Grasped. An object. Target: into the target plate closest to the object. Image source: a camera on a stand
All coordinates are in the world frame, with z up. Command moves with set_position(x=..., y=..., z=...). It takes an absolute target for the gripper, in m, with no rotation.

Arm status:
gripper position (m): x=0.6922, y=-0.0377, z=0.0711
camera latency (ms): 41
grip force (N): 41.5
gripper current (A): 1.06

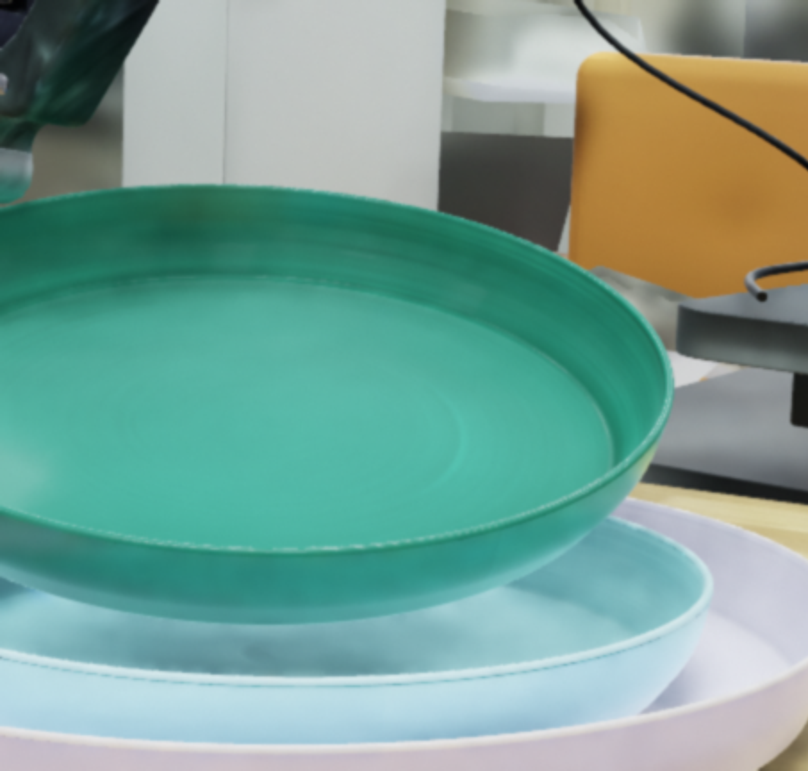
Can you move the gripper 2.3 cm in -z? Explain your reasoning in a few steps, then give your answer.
Now at x=0.6922, y=-0.0377, z=0.0711
Move by x=0.0000, y=0.0000, z=-0.0230
x: 0.6922 + 0.0000 = 0.6922
y: -0.0377 + 0.0000 = -0.0377
z: 0.0711 - 0.0230 = 0.0481
Answer: set_position(x=0.6922, y=-0.0377, z=0.0481)
